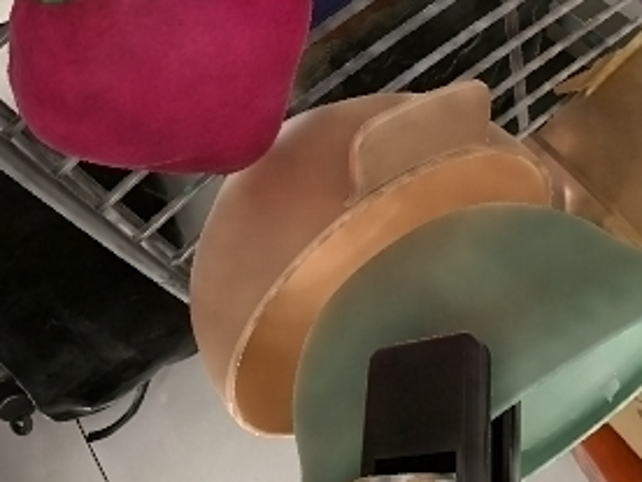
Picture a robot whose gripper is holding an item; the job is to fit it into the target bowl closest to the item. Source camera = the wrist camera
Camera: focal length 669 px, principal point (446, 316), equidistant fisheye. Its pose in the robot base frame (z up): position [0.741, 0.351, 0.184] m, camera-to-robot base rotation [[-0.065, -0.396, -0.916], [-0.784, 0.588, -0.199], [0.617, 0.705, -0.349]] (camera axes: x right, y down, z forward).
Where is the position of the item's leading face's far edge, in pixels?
(453, 337)

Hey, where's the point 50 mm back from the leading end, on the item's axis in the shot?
(526, 446)

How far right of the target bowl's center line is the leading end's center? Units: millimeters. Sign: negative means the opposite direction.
5.9

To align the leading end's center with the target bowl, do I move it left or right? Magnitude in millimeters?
left, 5.9 mm

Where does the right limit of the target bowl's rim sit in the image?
(547, 186)

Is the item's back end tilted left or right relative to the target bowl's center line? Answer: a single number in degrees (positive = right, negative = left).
-6

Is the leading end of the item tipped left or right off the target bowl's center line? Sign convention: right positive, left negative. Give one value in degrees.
6

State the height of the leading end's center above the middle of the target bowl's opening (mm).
6.7 mm

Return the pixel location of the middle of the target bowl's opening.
(404, 308)

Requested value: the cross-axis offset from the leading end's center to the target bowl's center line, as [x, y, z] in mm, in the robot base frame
[-12.1, 3.7, 0.0]

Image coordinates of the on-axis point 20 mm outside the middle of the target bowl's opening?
(445, 357)

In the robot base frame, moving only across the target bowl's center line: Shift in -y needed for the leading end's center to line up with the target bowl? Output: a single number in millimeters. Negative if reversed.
-3.7

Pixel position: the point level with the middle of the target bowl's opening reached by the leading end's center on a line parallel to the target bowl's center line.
(409, 283)

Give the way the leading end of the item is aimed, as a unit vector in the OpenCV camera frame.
[-0.54, -0.76, 0.36]

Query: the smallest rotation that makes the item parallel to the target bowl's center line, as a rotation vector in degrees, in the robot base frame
[6, 0, 0]

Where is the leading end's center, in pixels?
(423, 300)

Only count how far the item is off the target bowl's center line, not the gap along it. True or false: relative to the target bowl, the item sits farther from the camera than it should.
False

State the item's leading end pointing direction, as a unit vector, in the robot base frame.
[0.00, -0.10, -1.00]

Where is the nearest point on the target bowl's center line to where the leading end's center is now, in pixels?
(417, 324)

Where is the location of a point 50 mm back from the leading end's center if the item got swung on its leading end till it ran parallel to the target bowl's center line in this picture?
(541, 435)

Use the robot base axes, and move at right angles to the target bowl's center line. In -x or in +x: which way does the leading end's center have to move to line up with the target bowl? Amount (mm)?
-x, 12.1 mm
